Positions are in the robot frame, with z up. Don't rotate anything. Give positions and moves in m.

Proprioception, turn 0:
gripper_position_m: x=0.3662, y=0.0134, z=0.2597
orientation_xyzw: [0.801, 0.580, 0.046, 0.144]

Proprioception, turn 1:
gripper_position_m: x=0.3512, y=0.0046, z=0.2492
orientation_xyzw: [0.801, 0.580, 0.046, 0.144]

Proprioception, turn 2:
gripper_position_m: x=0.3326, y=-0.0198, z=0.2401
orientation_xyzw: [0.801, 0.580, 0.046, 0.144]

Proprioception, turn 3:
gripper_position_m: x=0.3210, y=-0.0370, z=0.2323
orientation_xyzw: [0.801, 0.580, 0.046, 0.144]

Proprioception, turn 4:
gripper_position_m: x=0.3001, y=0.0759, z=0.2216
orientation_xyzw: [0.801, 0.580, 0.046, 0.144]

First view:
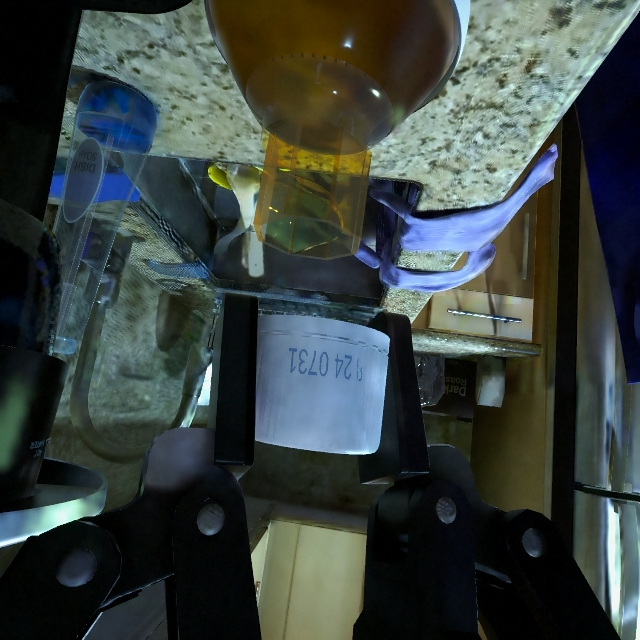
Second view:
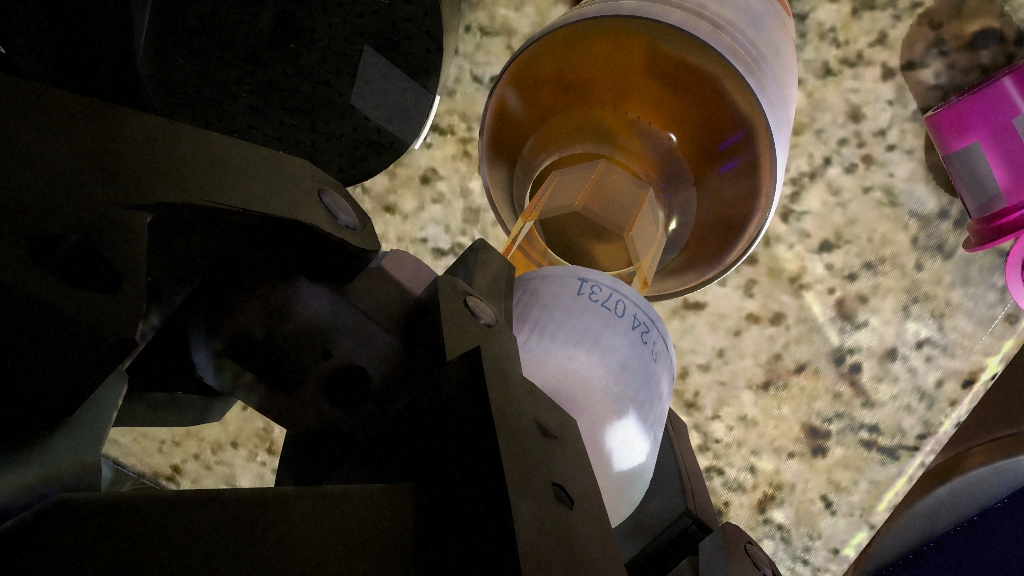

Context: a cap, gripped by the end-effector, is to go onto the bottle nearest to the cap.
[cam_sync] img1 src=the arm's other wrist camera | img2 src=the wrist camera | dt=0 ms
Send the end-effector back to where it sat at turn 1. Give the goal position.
x=0.3512, y=0.0046, z=0.2492

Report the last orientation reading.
[0.801, 0.580, 0.046, 0.144]

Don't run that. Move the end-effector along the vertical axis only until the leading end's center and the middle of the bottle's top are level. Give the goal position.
x=0.3001, y=0.0759, z=0.2012
